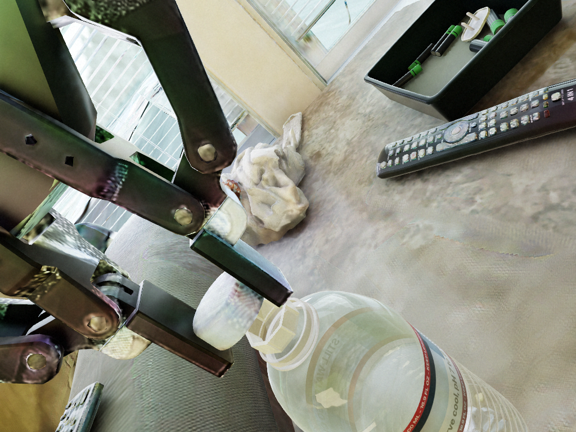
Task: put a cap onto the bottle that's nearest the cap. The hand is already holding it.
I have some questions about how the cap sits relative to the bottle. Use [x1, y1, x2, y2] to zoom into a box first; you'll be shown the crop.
[180, 240, 350, 410]
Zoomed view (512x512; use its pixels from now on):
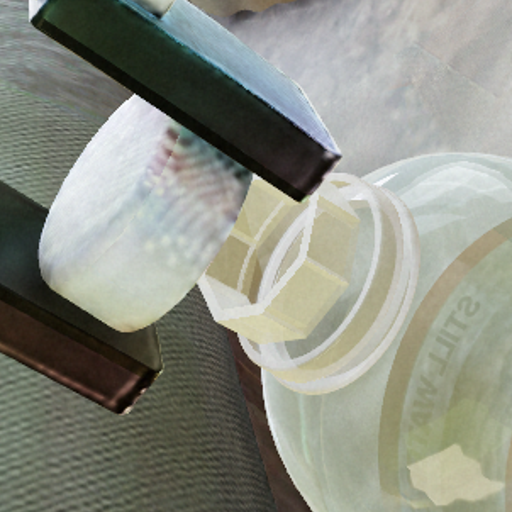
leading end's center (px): [181, 221]
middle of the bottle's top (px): [256, 238]
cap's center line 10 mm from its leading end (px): [111, 176]
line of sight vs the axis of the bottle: 54.9 degrees
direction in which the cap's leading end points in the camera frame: [0.73, 0.59, 0.34]
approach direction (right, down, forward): [0.68, 0.54, 0.49]
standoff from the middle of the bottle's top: 14 mm
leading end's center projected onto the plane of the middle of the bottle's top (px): [268, 270]
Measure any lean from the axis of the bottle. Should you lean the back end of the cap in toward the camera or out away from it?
toward
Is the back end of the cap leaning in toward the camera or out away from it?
away
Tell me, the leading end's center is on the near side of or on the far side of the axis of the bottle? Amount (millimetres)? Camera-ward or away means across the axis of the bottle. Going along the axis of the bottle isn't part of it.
near side, 5 mm
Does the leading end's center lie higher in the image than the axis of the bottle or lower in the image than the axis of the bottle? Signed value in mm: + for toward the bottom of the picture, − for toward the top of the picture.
3
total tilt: 9.6 degrees
